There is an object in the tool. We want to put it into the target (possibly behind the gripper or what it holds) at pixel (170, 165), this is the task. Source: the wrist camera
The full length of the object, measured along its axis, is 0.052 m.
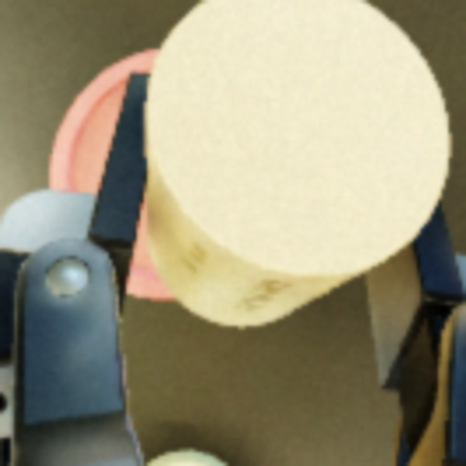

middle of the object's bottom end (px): [240, 220]
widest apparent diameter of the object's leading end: 199 px
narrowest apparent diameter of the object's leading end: 185 px
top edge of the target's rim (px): [175, 64]
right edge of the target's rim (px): [270, 166]
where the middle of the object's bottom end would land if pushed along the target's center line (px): [234, 219]
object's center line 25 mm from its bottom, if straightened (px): [248, 221]
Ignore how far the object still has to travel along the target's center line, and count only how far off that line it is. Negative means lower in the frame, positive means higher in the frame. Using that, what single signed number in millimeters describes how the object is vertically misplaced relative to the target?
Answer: -11.3 mm
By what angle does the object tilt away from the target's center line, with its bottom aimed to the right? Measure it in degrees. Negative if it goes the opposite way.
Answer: -7
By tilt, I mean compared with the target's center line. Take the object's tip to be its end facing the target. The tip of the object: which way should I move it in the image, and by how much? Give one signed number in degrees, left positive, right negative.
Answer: -7°
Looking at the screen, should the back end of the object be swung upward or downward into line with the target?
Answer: downward
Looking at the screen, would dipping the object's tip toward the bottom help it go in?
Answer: No
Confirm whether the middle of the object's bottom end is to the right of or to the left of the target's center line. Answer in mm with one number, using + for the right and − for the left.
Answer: 15.0
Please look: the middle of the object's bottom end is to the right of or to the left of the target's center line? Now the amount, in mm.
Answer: 15.0 mm right
